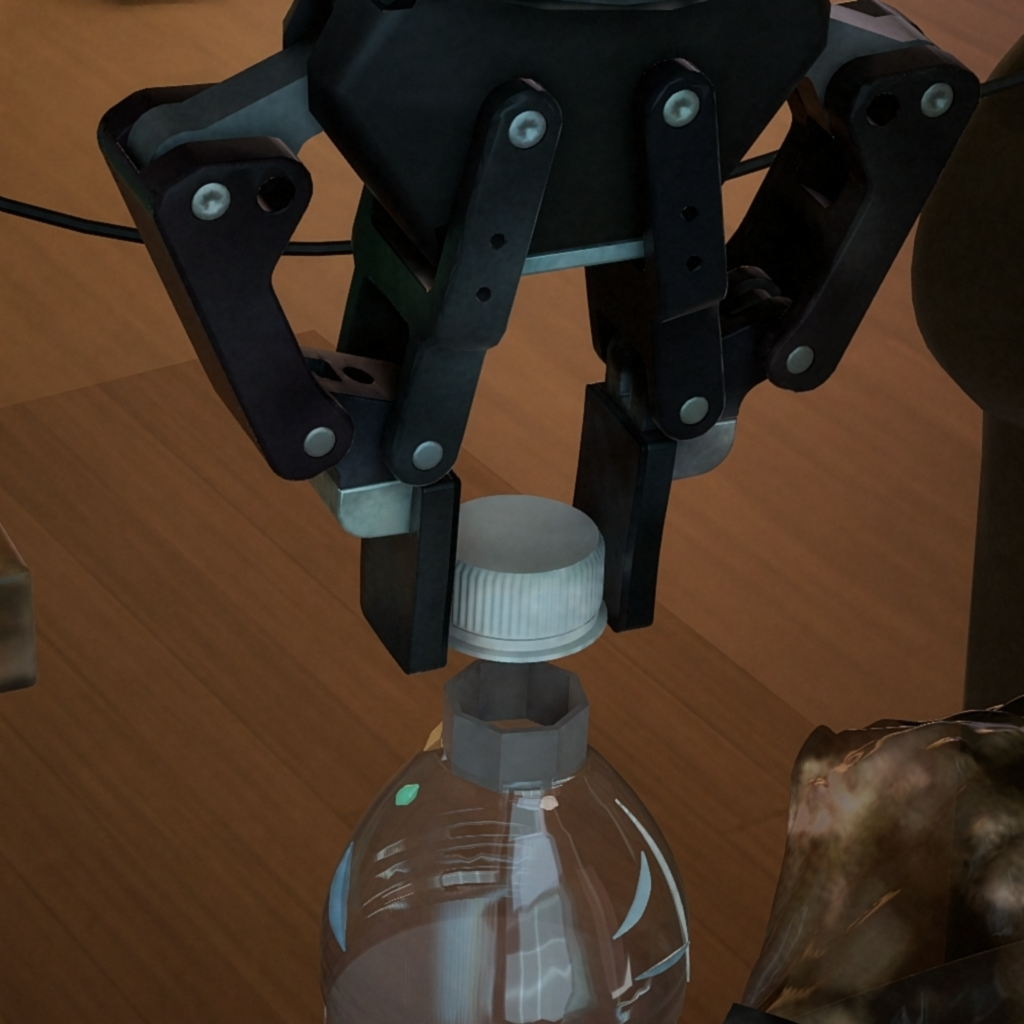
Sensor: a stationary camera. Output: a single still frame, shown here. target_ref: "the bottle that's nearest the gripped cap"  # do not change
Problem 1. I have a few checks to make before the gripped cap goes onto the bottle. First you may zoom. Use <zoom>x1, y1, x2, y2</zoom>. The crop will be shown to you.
<zoom>360, 480, 640, 760</zoom>
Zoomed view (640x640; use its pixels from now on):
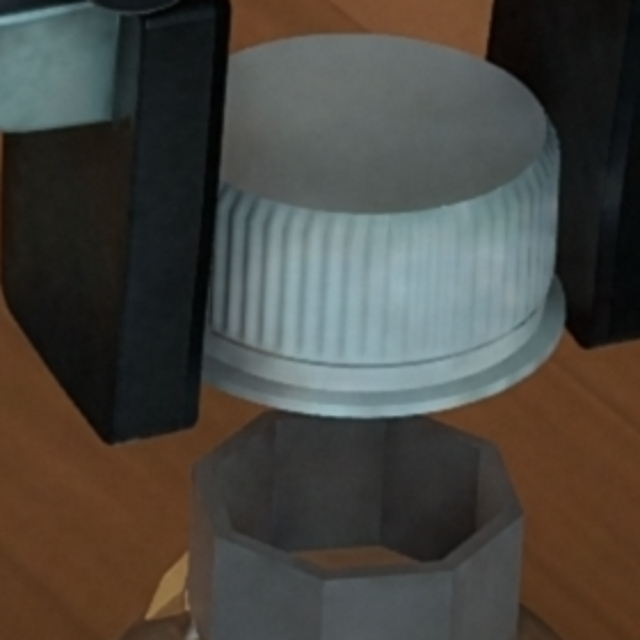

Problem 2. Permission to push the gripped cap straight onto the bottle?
No. Move the gripped cap 1.0 mm right and 3.1 mm to the near side. Then guide it straight on.

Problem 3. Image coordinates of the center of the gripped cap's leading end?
(352, 311)

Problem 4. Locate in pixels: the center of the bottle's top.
(357, 489)

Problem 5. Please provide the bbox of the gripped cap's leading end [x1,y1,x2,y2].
[140, 206, 563, 420]

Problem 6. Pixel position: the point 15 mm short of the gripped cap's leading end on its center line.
(359, 129)

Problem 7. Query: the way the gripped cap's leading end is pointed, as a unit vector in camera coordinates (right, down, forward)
[-0.03, 0.88, 0.48]

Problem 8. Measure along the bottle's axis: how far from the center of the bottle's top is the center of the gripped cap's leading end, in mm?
13.3 mm

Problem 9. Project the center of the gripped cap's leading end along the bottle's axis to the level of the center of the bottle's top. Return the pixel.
(345, 466)
